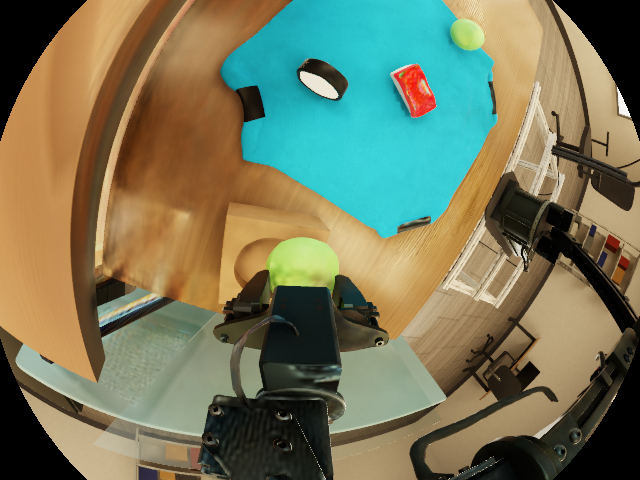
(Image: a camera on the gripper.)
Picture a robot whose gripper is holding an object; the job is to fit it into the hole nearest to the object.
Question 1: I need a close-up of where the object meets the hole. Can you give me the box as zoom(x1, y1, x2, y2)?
zoom(180, 150, 390, 360)
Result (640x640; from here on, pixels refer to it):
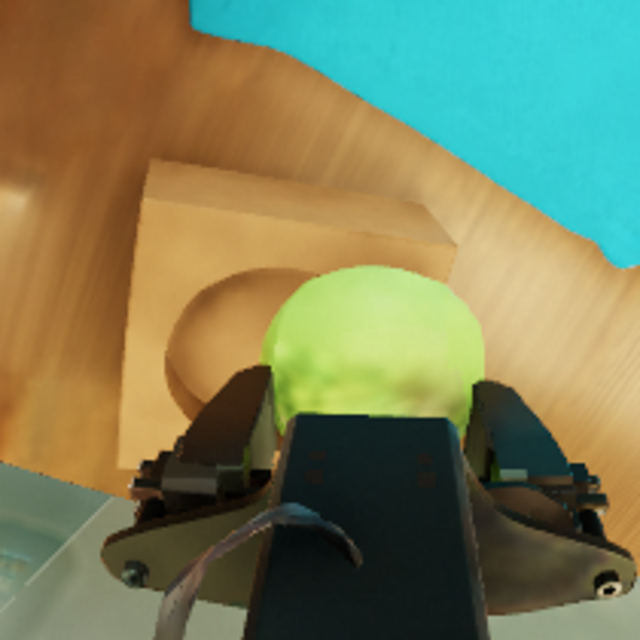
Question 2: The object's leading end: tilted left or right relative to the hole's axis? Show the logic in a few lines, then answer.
Leading end at (374, 367)
20 mm back along its center line: (374, 411)
If it were straight, that would be at (392, 410)
The difference has a component of 18.3 px left
At about 3.9 px/mm, that's 18.3 / 3.9 = 4.7 mm
Its rear end leans asin(4.7 / 20) = 14° that way, so its leading end points right
Answer: Right
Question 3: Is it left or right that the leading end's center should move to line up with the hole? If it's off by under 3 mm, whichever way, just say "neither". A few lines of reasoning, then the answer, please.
Leading end at (374, 367), hole at (273, 367)
Gap along the axis ≈ 15.1 mm
Pushed straight in, it lands at (362, 339)
Its miss has a component of 93.9 px right
Scale that way ≈ 3.37 px/mm
Offset = 93.9 / 3.37 = 27.9 mm
Answer: Left
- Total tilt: 14°
